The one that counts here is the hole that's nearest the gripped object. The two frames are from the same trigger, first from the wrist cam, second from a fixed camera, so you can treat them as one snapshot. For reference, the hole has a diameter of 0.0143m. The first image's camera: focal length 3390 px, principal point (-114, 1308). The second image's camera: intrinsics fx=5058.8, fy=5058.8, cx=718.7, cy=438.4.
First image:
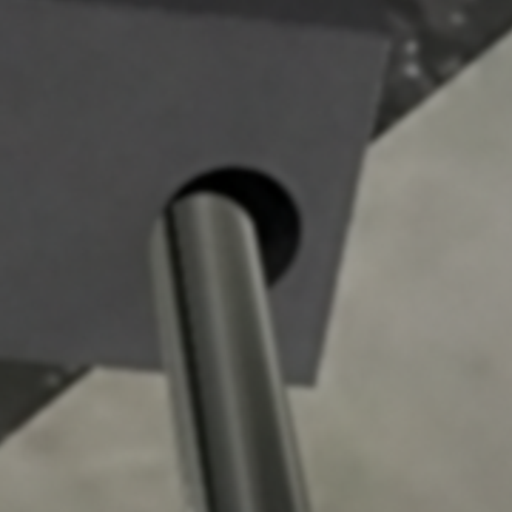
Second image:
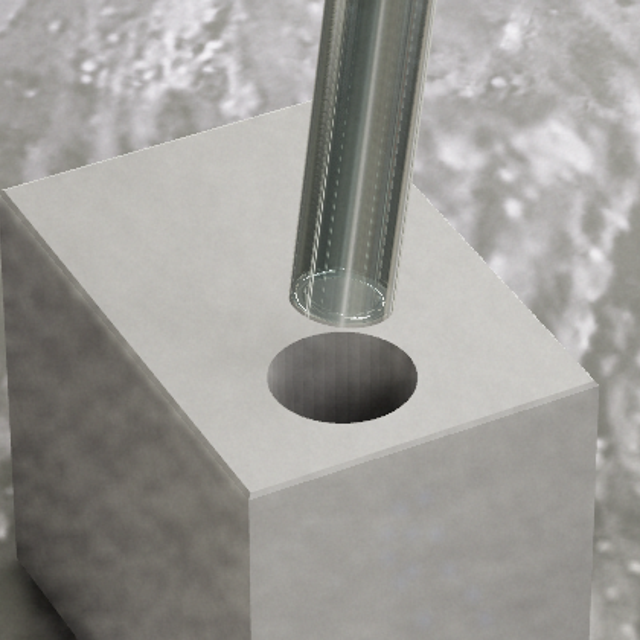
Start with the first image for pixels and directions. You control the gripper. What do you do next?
Swing the gripped object's tail end 8° away from the viewer, pivoting on its leading end. Shift the gripped object 2.7 mm to the right and 2.6 mm away from the viewer. Then push it straight in.
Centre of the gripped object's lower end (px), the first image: (202, 246)
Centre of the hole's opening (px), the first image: (229, 235)
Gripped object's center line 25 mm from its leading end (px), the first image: (217, 339)
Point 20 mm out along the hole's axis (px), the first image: (243, 335)
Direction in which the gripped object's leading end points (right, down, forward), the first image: [0.02, -0.59, 0.81]
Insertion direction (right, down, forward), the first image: [0.00, -0.70, 0.72]
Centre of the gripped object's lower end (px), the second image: (341, 299)
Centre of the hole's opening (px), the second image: (342, 377)
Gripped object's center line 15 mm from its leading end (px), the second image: (359, 163)
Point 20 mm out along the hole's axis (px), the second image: (342, 205)
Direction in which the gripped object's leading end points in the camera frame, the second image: [-0.15, 0.83, 0.53]
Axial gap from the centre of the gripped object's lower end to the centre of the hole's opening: 6.4 mm
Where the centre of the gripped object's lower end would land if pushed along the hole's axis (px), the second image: (341, 353)
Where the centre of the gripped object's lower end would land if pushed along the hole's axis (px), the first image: (198, 215)
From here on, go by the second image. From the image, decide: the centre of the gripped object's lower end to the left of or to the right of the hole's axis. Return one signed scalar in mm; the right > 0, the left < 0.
-0.1
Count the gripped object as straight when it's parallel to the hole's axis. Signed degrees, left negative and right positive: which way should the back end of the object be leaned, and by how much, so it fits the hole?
-6°
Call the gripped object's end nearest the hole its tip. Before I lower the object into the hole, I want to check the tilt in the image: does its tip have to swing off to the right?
Yes
